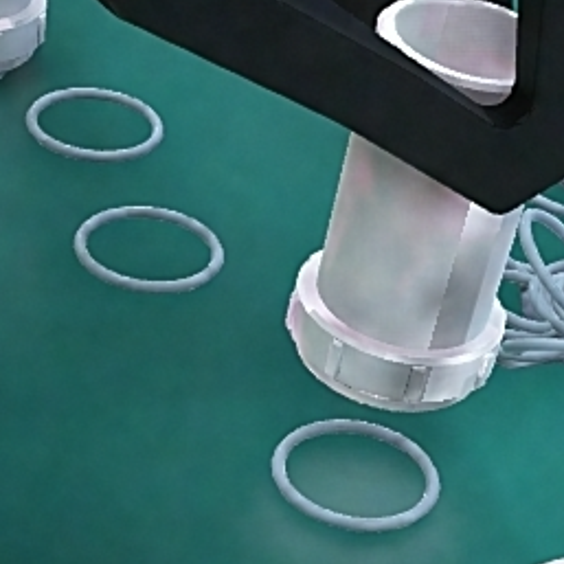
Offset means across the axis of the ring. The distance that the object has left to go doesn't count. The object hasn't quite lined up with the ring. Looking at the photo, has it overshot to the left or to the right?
It has overshot to the right.
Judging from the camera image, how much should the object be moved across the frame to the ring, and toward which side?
0.9 mm toward the left
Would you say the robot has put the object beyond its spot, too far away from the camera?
Yes
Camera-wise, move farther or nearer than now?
Nearer
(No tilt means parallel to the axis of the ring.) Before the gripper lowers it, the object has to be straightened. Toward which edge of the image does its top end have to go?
Left
